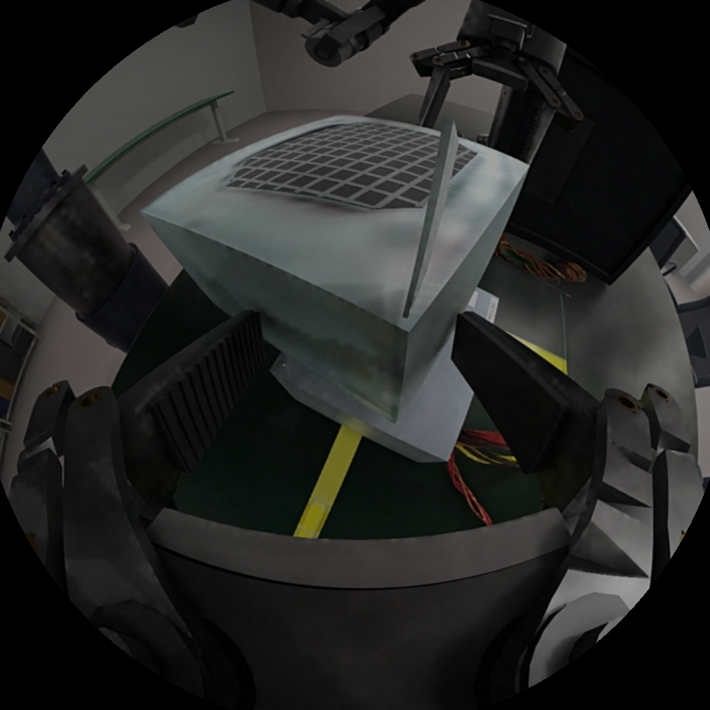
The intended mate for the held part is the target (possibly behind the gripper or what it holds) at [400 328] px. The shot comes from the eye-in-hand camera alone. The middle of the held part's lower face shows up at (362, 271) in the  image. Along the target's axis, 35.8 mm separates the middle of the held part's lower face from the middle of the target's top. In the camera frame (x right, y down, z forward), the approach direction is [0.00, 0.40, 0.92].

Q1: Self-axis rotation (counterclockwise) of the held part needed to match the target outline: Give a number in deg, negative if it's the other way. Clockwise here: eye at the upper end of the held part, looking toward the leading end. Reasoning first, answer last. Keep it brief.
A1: Across its leading end, its midline runs from (285, 239) to (460, 321)
Matched to the target, that would run from (279, 245) to (464, 312)
So it's rolled about 6° clockwise
Answer: +6
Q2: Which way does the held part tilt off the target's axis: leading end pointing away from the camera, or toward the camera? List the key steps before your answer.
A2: Leading end at (362, 271)
50 mm back along its center line: (362, 208)
If it were straight, that would be at (363, 211)
The difference has a component of 3.3 px away from the camera
At about 1.02 px/mm, that's 3.3 / 1.02 = 3.2 mm
Its upper end leans asin(3.2 / 50) = 4° that way, so its leading end points toward the camera
Answer: toward
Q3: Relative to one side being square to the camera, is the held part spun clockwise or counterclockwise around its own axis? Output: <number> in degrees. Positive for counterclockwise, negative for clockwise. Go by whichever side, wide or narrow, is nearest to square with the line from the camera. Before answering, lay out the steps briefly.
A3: Across its leading end, its midline runs from (285, 239) to (460, 321)
Square to the camera, that would run from (259, 273) to (464, 277)
So it's rolled about 33° clockwise
Answer: -33
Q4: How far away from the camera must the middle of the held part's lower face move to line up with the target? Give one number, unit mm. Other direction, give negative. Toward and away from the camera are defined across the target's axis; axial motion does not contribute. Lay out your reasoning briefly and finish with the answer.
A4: Leading end at (362, 271), target at (400, 328)
Gap along the axis ≈ 35.8 mm
Pushed straight on, it lands at (361, 301)
Its miss has a component of 20.2 px away from the camera
Scale that way ≈ 1.08 px/mm
Offset = 20.2 / 1.08 = 18.7 mm
Answer: -18.7
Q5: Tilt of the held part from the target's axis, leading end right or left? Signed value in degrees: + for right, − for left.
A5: +1
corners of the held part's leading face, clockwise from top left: (213, 303), (342, 198), (490, 258), (399, 429)
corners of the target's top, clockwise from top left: (362, 239), (500, 297), (448, 462), (268, 370)
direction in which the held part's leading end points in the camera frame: [0.01, 0.46, 0.89]
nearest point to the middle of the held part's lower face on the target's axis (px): (409, 300)
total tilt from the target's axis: 4°
